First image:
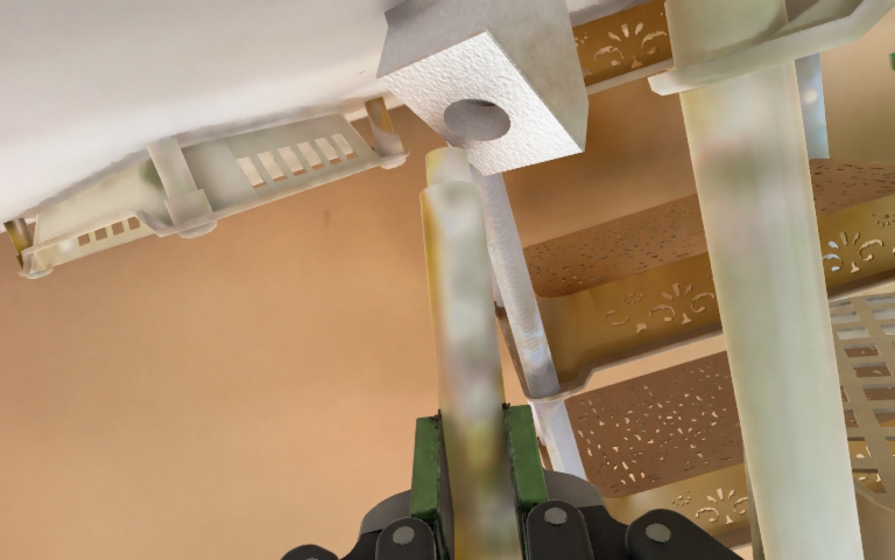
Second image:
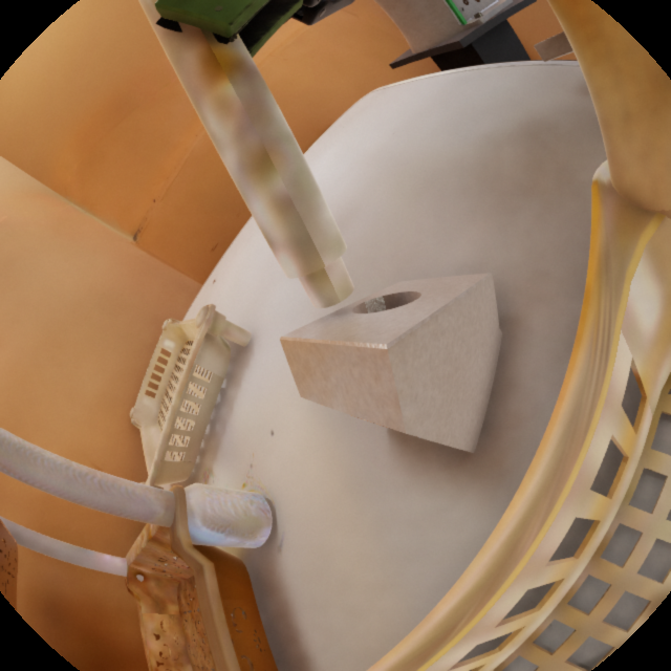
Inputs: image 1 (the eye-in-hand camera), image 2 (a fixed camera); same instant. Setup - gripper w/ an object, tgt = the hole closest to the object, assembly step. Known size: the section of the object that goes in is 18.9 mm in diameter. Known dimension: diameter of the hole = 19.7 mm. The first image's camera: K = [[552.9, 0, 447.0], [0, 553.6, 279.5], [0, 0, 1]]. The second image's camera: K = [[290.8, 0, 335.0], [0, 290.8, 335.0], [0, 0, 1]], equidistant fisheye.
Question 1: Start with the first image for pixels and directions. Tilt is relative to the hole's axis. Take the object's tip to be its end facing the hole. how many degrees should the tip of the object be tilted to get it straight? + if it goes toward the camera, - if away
-9°
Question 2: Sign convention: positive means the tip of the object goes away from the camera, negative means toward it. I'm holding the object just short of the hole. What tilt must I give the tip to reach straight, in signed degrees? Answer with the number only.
9
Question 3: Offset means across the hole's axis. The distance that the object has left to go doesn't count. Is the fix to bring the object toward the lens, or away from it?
Toward the lens, 13.9 mm.
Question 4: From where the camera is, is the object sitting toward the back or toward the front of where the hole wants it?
back
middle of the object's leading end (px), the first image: (446, 155)
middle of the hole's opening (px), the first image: (476, 121)
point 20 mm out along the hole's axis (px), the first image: (466, 180)
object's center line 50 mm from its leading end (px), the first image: (462, 314)
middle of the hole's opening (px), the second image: (386, 301)
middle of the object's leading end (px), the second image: (333, 295)
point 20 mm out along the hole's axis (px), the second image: (367, 231)
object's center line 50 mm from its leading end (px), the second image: (253, 140)
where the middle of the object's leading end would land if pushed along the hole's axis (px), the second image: (337, 309)
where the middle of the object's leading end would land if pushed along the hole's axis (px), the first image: (448, 143)
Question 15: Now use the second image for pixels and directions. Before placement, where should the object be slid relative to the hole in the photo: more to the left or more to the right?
It should be slid more to the right.
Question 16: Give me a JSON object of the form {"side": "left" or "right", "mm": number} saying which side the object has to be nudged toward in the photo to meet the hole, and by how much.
{"side": "right", "mm": 14.1}
